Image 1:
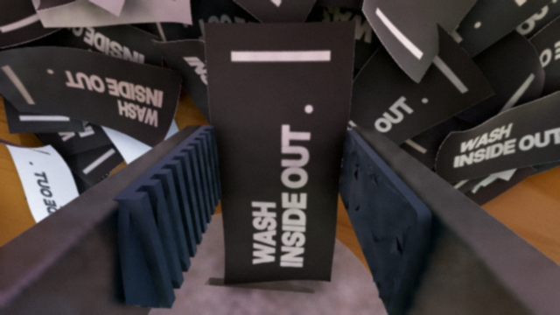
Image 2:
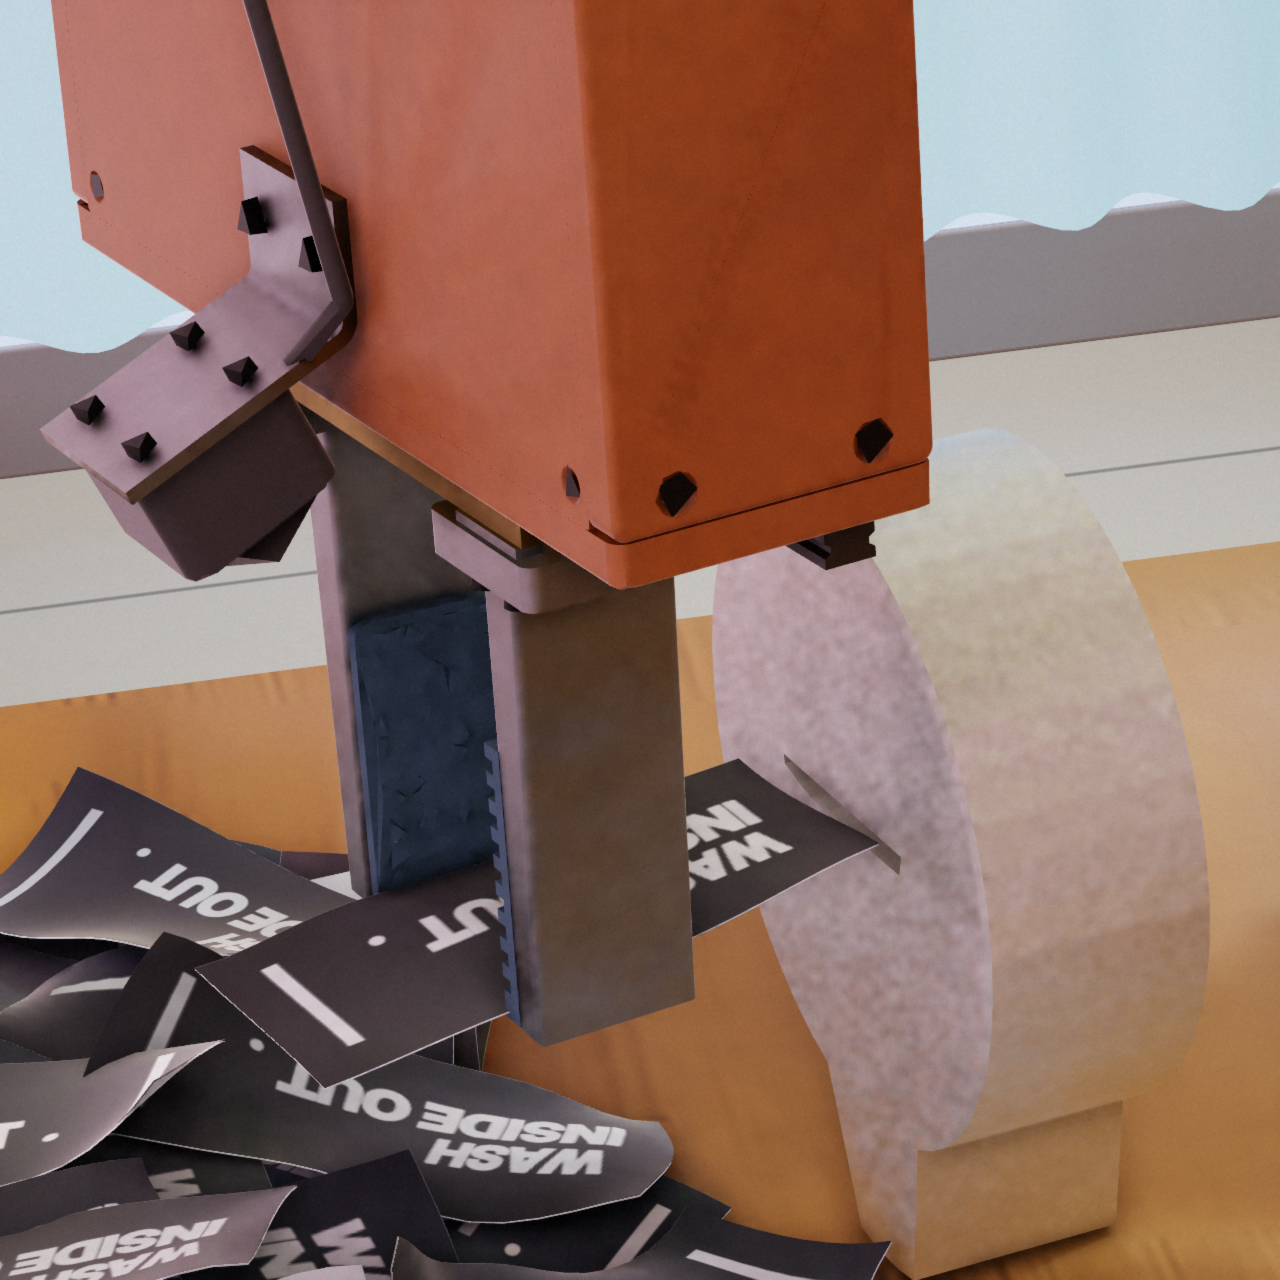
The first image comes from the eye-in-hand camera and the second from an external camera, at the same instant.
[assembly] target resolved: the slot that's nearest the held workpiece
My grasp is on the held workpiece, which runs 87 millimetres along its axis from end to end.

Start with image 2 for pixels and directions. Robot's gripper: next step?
Swing the held workpiece's back end 7.4° up in the image and 4.8° farther from the camera, pivoting on its leading end. Shift the held workpiece 2.5 mm down in the image and 5.6 mm closer to the camera. Then guide it straight in.
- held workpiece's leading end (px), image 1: (277, 282)
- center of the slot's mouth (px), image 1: (260, 285)
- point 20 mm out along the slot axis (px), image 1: (267, 243)
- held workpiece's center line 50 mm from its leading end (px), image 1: (277, 156)
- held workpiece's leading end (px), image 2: (813, 804)
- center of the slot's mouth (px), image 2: (841, 815)
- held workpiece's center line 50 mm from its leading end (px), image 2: (500, 931)
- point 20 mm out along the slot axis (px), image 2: (708, 849)
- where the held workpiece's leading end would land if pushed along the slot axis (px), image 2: (824, 801)
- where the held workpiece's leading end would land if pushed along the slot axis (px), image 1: (277, 285)

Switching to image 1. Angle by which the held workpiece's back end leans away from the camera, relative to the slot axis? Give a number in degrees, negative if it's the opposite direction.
3.7

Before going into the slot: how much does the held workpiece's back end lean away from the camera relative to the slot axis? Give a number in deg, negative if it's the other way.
3.7

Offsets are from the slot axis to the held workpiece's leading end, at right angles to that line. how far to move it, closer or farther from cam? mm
closer, 0.9 mm
